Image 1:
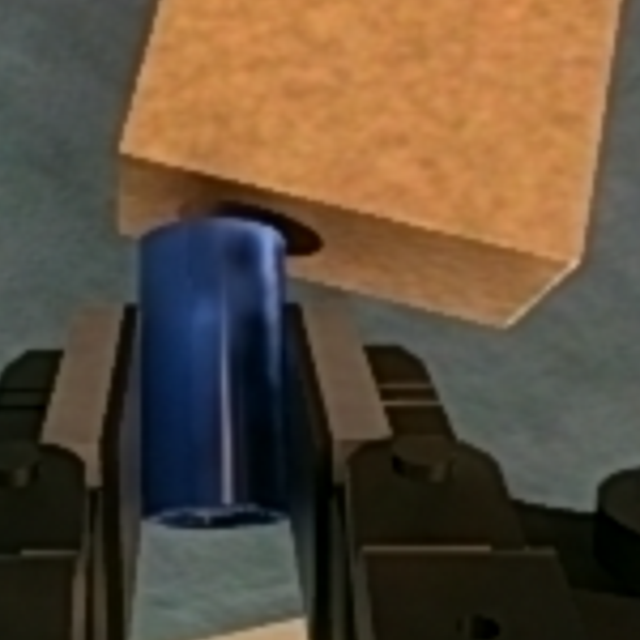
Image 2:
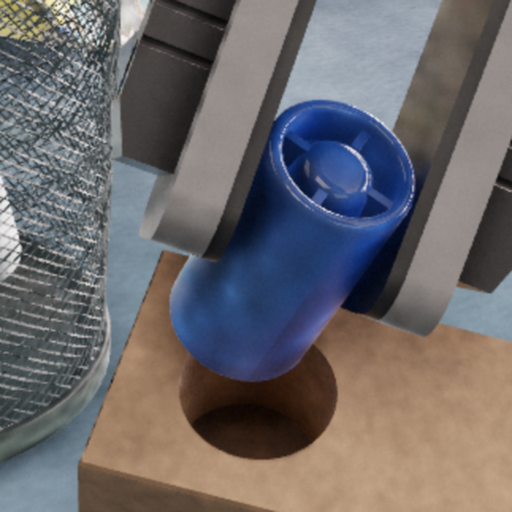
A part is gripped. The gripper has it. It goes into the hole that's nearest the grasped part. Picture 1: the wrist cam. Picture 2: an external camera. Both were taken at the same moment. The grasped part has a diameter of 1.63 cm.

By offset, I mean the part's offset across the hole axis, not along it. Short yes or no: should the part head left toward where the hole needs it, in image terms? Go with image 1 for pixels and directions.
No
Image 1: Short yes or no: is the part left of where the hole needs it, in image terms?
Yes
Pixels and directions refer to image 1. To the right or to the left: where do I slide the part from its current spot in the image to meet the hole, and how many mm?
To the right, 4.0 mm
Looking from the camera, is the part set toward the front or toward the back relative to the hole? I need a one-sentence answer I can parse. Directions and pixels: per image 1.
It is set toward the front.
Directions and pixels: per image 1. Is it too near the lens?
Yes
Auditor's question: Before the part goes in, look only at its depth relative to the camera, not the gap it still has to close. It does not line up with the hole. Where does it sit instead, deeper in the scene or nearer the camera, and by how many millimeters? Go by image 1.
Nearer the camera, 5.8 mm
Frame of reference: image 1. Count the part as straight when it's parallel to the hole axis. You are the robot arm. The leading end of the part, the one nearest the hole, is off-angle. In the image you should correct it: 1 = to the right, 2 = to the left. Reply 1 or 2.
1
